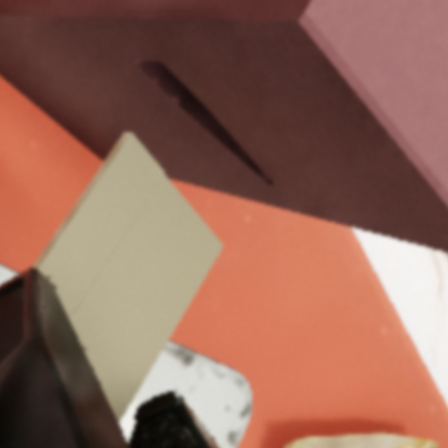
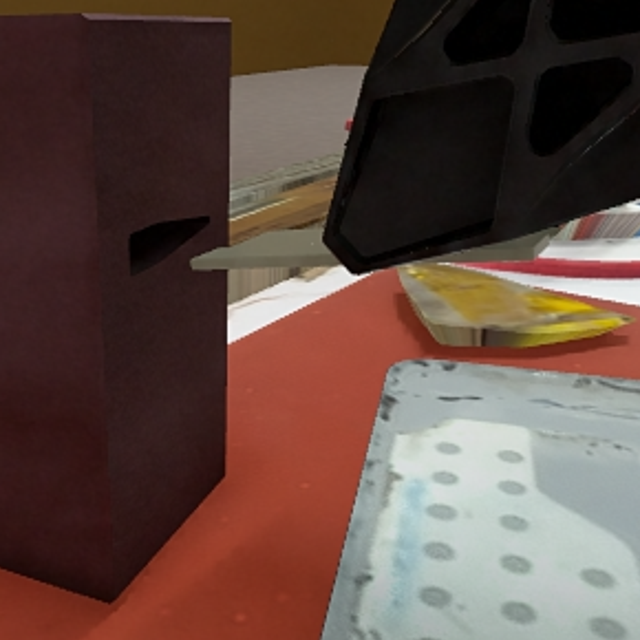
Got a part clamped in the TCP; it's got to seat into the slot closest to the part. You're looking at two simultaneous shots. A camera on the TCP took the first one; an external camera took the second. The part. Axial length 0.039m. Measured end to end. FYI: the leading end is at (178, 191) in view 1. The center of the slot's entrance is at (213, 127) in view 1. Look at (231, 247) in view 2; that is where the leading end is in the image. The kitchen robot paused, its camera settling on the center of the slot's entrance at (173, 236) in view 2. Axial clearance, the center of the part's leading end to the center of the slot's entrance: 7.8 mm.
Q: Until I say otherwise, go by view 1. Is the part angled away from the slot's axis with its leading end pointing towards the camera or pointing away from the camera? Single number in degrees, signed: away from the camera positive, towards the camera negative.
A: 13

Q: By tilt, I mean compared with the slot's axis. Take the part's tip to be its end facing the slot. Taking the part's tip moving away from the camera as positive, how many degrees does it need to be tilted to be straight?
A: -13°

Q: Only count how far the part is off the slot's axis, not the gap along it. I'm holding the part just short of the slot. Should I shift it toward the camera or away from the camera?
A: I should shift it toward the camera.

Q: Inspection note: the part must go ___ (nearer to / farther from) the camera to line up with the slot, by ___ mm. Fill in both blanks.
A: Nearer to, 1.7 mm
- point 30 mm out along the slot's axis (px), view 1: (66, 364)
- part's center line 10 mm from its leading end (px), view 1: (132, 264)
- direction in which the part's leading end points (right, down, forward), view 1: [0.50, -0.79, 0.36]
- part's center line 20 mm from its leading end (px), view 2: (378, 240)
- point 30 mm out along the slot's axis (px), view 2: (403, 260)
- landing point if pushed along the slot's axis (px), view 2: (178, 241)
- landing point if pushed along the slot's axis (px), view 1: (214, 133)

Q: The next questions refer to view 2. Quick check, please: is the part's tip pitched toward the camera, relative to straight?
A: No

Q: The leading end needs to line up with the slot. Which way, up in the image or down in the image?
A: up
